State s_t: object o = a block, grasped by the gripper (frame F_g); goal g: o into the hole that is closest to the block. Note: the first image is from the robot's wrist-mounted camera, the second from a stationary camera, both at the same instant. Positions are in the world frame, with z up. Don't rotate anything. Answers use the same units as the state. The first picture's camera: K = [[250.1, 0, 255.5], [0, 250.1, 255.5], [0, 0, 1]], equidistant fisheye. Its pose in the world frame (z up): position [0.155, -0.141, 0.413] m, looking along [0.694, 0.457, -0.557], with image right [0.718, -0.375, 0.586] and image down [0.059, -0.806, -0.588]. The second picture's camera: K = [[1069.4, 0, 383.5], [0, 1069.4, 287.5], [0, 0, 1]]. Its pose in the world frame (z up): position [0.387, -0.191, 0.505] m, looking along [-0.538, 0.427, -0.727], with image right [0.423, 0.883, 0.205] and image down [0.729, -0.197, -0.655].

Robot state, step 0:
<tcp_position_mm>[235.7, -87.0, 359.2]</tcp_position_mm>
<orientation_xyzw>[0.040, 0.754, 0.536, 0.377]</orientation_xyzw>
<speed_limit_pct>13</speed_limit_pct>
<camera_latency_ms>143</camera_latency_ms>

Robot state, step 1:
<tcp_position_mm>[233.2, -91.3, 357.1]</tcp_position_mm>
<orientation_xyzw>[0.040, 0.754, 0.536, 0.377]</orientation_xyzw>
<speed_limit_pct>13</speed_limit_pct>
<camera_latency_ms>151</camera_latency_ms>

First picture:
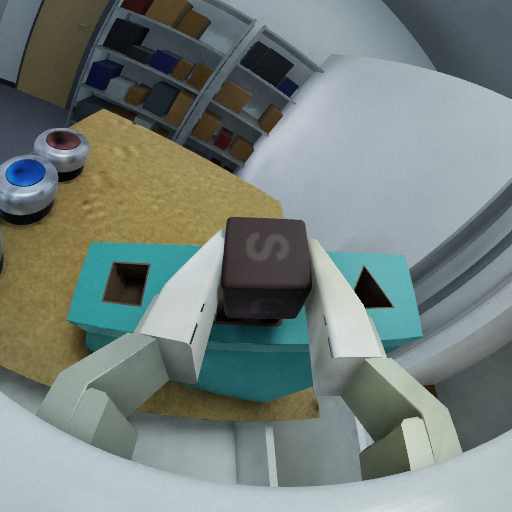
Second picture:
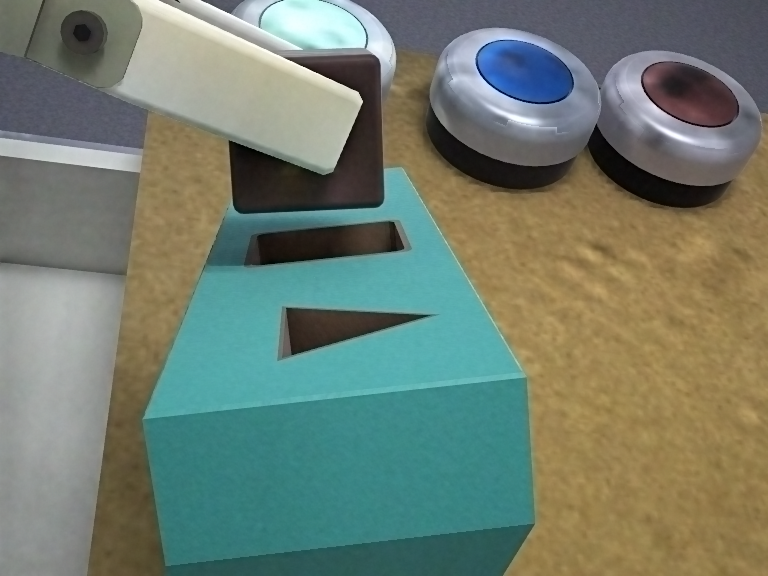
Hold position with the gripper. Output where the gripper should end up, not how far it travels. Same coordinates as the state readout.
[233.2, -91.3, 357.1]
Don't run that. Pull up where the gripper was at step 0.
[235.7, -87.0, 359.2]
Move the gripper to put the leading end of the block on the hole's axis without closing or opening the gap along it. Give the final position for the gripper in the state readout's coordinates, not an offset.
[229.0, -85.7, 353.9]
